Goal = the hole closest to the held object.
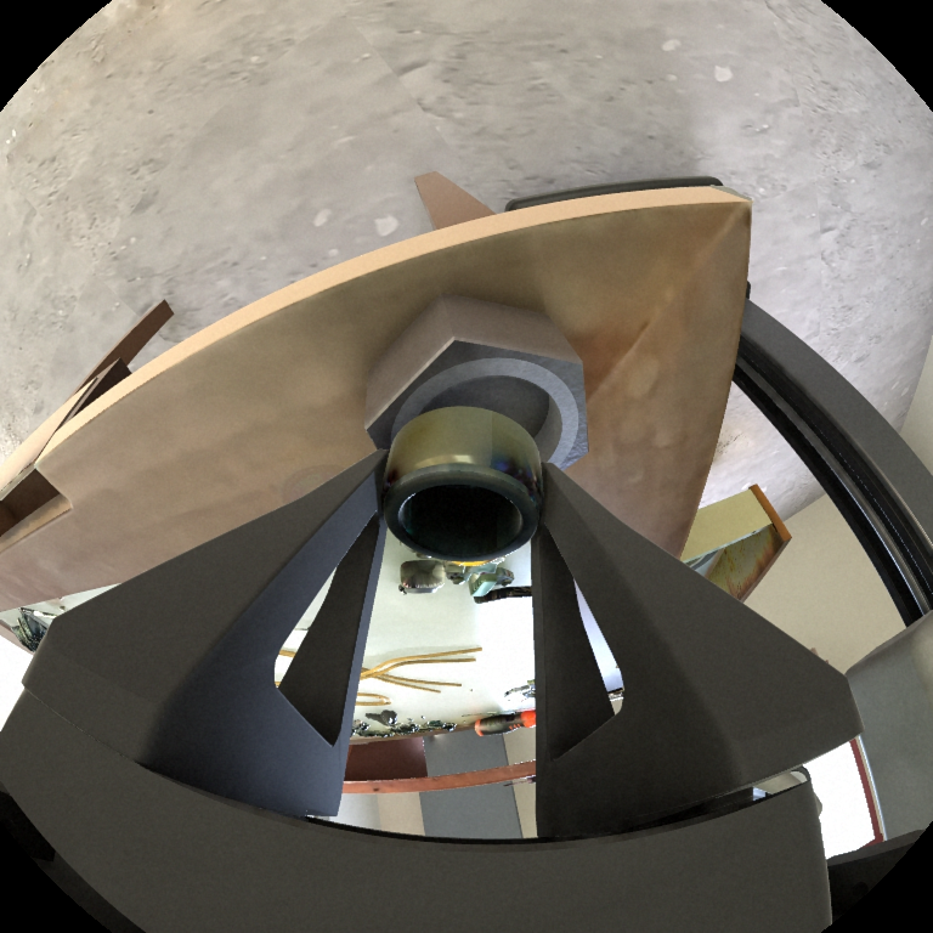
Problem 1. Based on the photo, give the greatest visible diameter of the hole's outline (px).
156 px
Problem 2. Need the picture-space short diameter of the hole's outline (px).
114 px
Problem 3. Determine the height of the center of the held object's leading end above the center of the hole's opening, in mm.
4 mm
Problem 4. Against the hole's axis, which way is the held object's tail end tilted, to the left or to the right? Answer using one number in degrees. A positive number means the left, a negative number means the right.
11.2
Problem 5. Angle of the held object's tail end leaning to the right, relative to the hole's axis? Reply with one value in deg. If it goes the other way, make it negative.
-11.2
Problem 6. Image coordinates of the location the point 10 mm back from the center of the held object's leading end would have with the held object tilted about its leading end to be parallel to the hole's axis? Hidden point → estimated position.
(471, 494)
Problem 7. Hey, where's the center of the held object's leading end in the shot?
(464, 462)
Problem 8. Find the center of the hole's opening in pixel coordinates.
(487, 441)
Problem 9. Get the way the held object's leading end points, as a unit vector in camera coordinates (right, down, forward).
[0.05, -0.73, 0.68]
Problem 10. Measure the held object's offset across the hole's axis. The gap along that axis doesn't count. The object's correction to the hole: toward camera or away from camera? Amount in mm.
Toward camera, 1 mm.
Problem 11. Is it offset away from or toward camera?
Away
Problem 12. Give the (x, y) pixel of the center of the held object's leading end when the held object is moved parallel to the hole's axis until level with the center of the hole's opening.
(462, 450)
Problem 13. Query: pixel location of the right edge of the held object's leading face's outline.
(539, 455)
